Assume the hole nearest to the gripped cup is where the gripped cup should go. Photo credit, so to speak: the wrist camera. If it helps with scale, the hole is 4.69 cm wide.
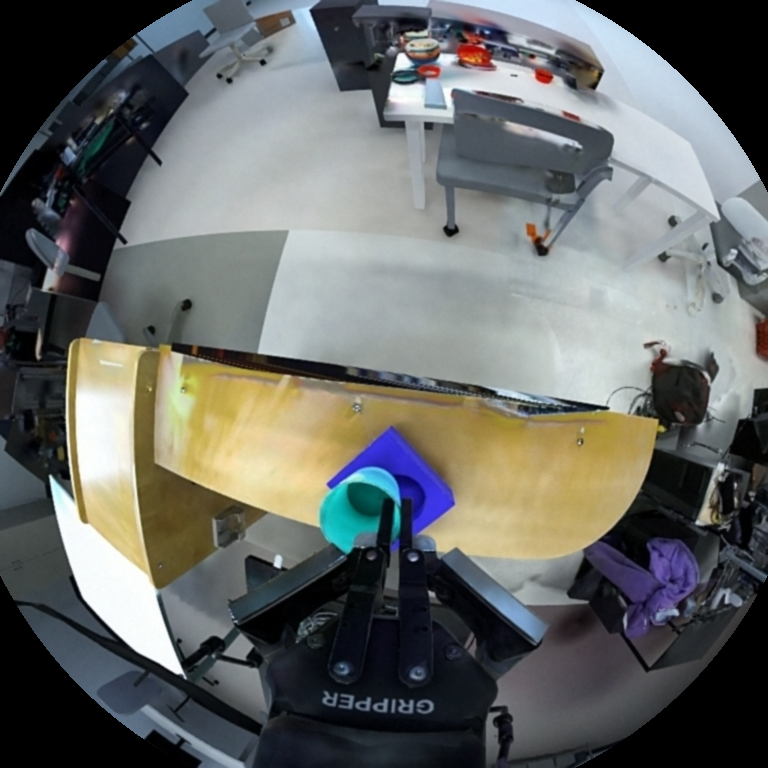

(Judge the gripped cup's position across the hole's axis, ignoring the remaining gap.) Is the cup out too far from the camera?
No
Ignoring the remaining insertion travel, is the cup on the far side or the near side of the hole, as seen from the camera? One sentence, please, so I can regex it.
It is on the near side.
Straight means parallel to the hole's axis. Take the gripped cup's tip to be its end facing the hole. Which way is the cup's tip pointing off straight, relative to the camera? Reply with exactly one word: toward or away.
away
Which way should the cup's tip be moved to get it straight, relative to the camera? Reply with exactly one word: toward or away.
toward
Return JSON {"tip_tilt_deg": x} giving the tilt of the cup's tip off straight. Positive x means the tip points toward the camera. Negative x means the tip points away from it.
{"tip_tilt_deg": -7}
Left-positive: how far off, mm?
21.7 mm
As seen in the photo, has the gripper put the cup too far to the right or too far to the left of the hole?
It has put it too far to the left.
